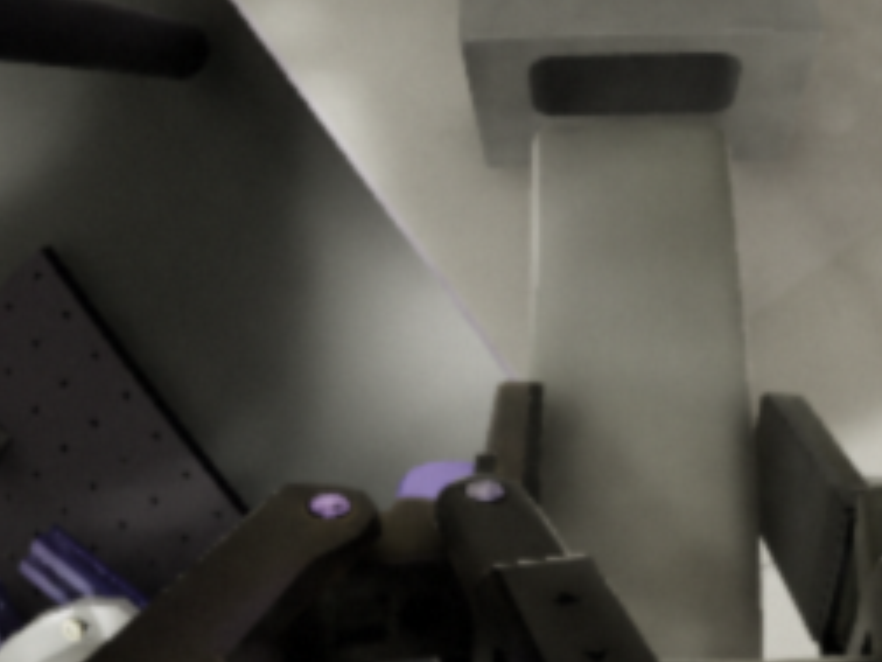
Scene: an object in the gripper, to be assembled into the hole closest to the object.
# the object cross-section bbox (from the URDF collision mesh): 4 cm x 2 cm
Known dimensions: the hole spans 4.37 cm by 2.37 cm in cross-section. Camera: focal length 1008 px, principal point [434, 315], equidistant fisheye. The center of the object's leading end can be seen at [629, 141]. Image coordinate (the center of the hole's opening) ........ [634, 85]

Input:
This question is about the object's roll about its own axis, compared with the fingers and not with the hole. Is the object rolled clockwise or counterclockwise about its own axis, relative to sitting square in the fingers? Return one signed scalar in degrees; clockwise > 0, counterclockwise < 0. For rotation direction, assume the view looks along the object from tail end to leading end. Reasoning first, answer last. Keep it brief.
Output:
Across its leading end, its midline runs from [540, 143] to [718, 141]
Square in the fingers, that would run from [540, 136] to [716, 147]
So it's rolled about 7° counterclockwise
Final answer: -7
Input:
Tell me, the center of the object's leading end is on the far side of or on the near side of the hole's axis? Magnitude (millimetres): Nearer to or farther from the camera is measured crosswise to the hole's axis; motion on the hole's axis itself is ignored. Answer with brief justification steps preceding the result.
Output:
Leading end at [629, 141], hole at [634, 85]
Gap along the axis ≈ 10.6 mm
Pushed straight in, it lands at [626, 98]
Its miss has a component of 11.9 px to the far side
Scale that way ≈ 2.51 px/mm
Offset = 11.9 / 2.51 = 4.7 mm
Final answer: far side, 4.7 mm
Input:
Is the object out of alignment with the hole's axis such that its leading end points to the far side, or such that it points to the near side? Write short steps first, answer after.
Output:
If it were straight, the object would be seen about 61° from end-on
It's seen about 55° from end-on
Its tail end leans 61 - 55 = 6° to the near side, so its leading end points to the far side
Final answer: far side
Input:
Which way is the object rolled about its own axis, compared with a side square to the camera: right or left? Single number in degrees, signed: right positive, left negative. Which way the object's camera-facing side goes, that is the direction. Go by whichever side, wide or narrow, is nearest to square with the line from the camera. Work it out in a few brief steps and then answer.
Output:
Across its leading end, its midline runs from [540, 143] to [718, 141]
Square to the camera, that would run from [540, 146] to [718, 138]
So it's rolled about 3° right
Final answer: +3
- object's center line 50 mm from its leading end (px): [638, 366]
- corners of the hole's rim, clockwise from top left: [526, 56], [745, 52], [731, 113], [533, 117]
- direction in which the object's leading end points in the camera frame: [0.06, -0.90, 0.43]
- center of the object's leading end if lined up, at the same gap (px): [637, 129]
